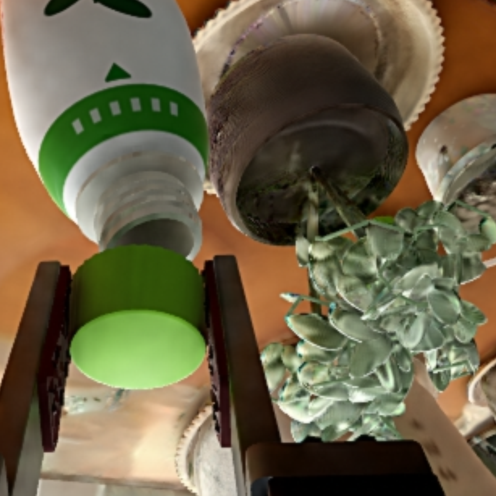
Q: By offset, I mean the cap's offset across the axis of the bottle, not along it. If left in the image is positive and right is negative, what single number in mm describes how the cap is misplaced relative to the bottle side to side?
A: +6.6 mm

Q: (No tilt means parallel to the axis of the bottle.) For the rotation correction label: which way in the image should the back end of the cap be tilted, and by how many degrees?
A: Right, 12°

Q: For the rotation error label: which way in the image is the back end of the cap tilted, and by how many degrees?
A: Left, 12°
